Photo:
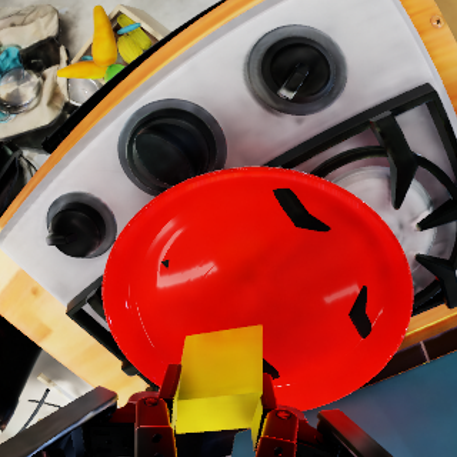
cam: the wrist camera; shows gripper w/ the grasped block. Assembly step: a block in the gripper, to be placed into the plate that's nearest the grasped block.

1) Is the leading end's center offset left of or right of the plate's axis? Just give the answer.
Left
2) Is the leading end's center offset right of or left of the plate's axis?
Left
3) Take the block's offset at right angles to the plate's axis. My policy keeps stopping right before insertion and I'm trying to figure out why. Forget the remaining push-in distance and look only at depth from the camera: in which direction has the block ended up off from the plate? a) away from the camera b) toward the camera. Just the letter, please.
b
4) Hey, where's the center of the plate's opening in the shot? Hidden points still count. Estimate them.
[257, 323]
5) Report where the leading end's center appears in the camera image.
[221, 349]
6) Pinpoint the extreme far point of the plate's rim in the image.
[247, 413]
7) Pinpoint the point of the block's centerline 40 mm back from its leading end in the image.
[215, 414]
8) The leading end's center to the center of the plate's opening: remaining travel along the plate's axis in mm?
28 mm
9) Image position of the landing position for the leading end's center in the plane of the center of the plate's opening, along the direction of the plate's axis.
[225, 315]
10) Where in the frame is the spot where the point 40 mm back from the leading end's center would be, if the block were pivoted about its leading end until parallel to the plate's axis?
[214, 413]
